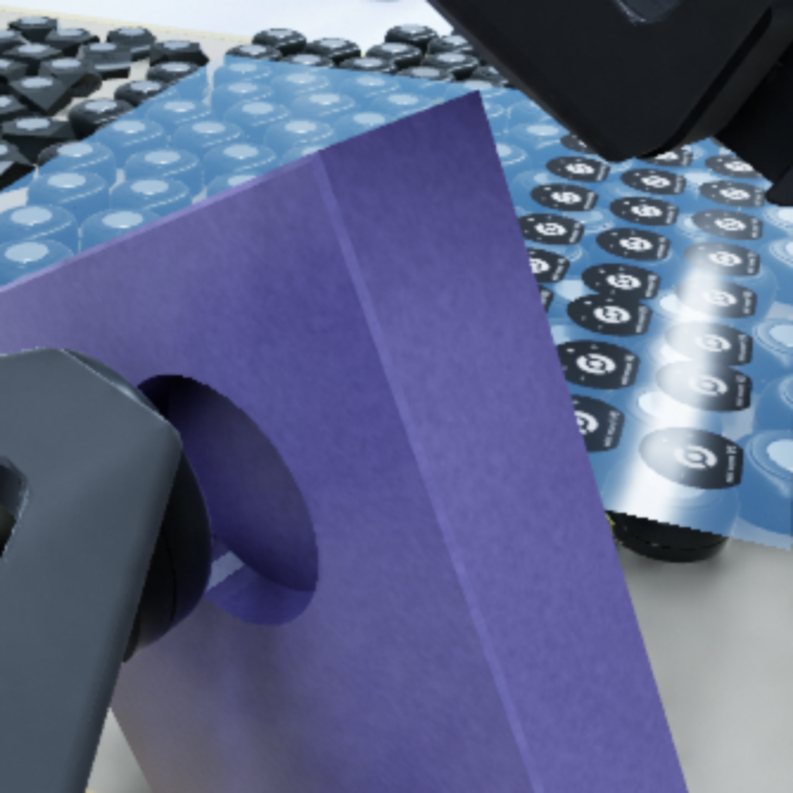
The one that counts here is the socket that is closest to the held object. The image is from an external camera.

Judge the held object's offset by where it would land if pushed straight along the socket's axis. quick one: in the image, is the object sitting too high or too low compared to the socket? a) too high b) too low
a
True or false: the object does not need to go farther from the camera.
False
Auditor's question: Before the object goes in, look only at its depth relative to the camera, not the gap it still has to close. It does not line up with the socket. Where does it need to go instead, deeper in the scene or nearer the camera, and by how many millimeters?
Deeper in the scene, 6.4 mm
